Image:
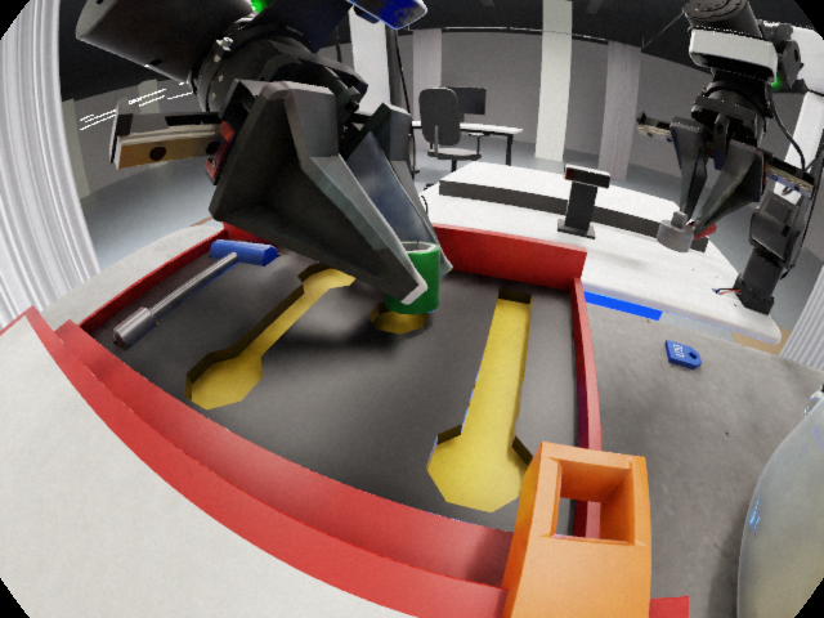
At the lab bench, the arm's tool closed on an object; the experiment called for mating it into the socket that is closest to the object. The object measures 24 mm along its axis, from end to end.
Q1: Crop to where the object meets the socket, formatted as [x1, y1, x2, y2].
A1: [330, 200, 510, 380]
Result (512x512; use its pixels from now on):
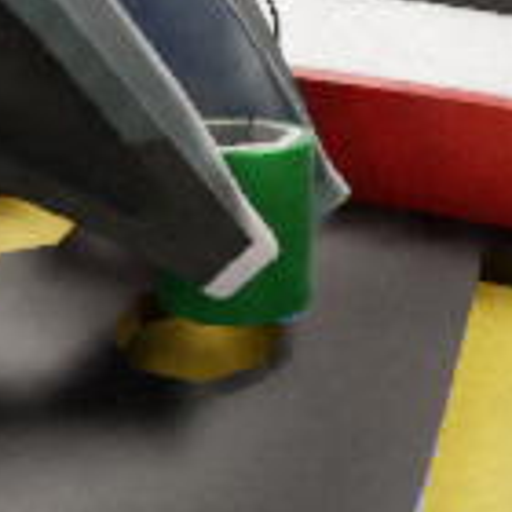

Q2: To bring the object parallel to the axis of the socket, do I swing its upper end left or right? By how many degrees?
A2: 0.0°

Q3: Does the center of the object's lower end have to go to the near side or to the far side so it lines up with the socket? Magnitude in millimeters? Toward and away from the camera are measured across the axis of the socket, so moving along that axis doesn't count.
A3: far side, 0.6 mm

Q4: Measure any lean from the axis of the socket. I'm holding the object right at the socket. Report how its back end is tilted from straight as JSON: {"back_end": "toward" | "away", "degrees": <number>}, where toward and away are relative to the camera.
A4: {"back_end": "away", "degrees": 10.9}

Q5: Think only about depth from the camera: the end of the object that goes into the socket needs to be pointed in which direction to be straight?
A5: Away from the camera

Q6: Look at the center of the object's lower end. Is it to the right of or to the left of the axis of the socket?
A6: right

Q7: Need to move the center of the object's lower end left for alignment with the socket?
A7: yes
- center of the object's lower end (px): (234, 296)
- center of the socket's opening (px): (197, 327)
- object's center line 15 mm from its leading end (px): (234, 196)
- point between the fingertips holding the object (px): (277, 249)
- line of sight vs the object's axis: 67.5°
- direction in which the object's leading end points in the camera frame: [0.00, 0.92, 0.40]
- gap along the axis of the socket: 5.7 mm
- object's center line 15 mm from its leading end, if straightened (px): (234, 204)
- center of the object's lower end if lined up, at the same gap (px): (196, 295)
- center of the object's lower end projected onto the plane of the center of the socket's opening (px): (234, 329)
